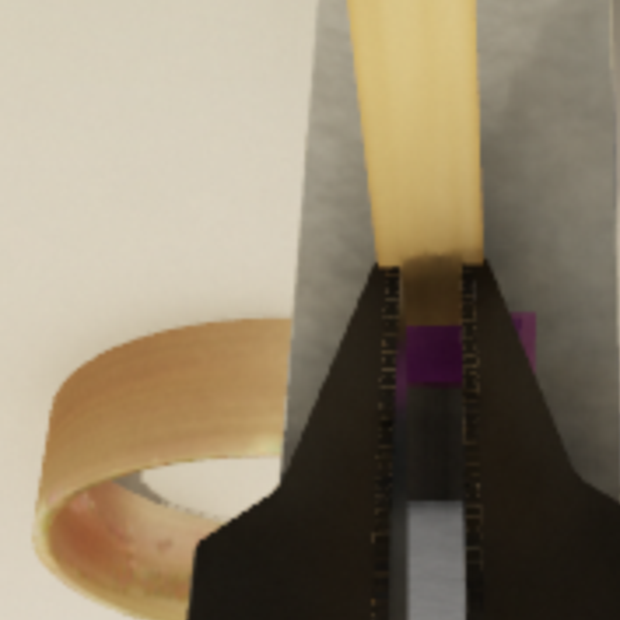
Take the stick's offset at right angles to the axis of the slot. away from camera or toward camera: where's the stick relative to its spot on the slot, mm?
away from camera, 2 mm
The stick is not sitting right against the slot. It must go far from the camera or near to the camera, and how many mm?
Near to the camera, by 2 mm.
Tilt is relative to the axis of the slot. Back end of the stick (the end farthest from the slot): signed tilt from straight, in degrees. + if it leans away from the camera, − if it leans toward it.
4°
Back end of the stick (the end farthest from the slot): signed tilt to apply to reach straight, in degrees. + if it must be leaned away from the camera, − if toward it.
-4°
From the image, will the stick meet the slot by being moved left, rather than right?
No
